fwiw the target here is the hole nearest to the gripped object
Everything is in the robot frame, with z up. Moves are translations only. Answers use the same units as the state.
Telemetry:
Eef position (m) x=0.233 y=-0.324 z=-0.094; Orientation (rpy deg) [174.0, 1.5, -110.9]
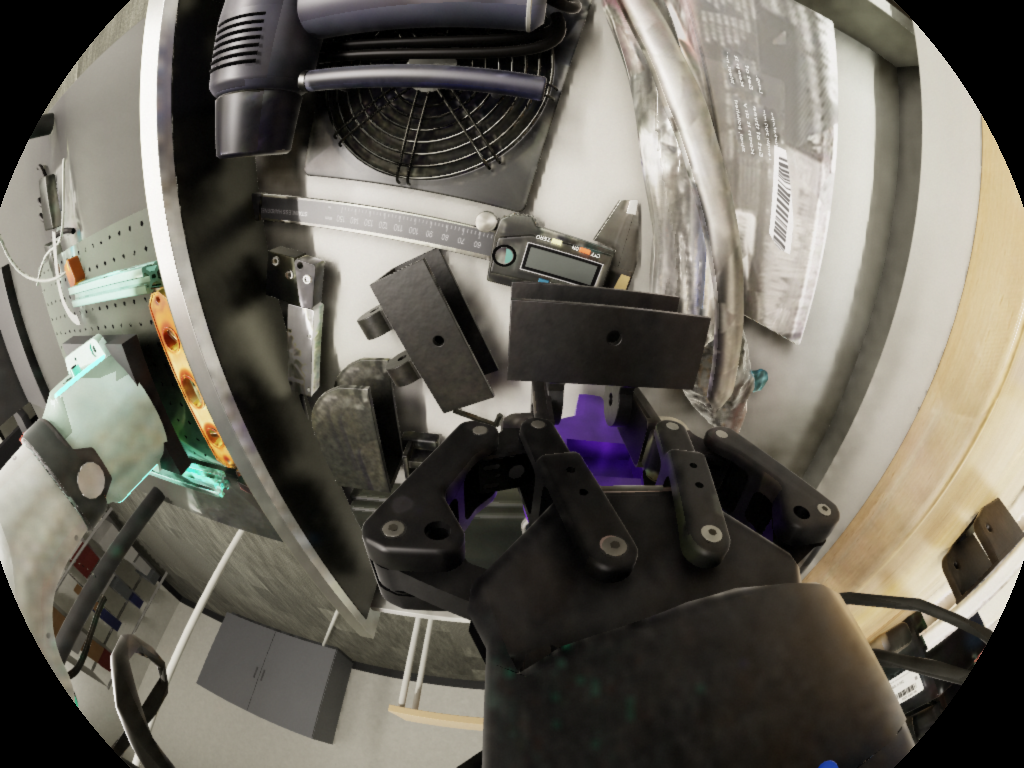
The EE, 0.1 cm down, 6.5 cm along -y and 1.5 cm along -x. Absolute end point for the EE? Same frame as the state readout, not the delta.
x=0.218 y=-0.389 z=-0.095
